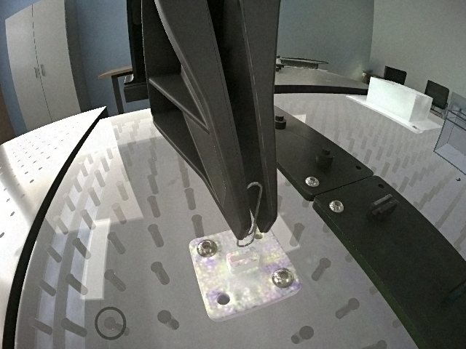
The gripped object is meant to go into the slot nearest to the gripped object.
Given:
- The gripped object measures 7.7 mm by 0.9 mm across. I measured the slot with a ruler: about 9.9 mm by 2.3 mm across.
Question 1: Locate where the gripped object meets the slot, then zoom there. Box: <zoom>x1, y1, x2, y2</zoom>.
<zoom>180, 190, 290, 300</zoom>
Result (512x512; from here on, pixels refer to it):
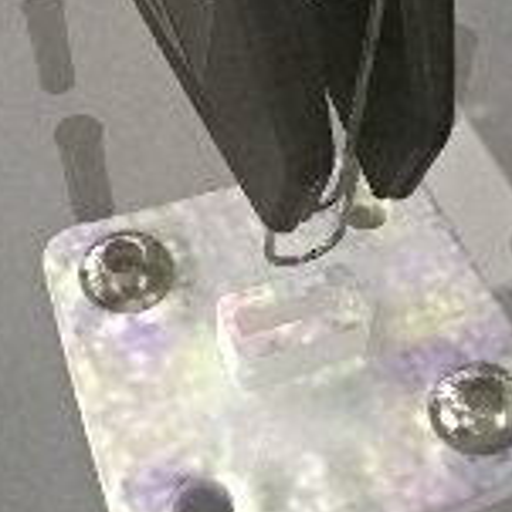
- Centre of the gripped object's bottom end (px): [301, 261]
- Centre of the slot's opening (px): [294, 309]
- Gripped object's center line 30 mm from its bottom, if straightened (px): [315, 6]

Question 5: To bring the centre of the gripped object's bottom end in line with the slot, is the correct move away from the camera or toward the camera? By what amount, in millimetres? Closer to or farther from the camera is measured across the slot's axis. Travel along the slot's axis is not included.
Toward, 5 mm

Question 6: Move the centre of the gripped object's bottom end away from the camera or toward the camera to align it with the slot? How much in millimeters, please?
Toward, 5 mm

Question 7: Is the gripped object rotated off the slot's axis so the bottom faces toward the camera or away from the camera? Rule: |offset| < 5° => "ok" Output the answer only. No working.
ok

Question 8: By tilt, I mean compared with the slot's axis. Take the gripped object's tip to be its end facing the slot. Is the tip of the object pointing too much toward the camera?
No

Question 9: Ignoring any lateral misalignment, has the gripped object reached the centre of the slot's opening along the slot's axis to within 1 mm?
Yes
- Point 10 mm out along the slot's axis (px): [297, 244]
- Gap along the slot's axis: 1 mm

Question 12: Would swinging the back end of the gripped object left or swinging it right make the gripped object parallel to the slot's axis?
Left

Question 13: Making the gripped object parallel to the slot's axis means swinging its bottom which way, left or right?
Right
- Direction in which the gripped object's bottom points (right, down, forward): [-0.05, 0.78, 0.62]
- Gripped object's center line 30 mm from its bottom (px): [342, 21]
